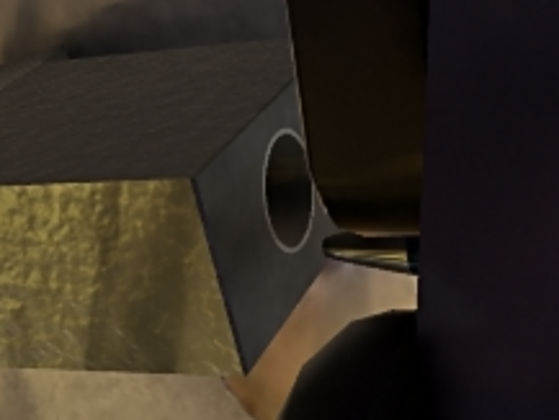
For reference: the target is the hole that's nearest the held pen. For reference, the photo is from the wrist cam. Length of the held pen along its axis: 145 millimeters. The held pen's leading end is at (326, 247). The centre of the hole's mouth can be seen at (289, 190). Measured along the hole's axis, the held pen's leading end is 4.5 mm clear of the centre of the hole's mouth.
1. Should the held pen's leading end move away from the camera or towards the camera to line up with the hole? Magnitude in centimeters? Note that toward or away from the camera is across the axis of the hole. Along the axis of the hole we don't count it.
0.2 cm towards

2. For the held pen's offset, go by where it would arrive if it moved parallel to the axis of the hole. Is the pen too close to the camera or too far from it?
Too far
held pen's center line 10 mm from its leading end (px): (390, 246)
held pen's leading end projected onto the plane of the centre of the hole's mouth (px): (298, 247)
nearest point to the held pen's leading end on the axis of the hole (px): (317, 189)
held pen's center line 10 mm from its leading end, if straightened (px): (390, 246)
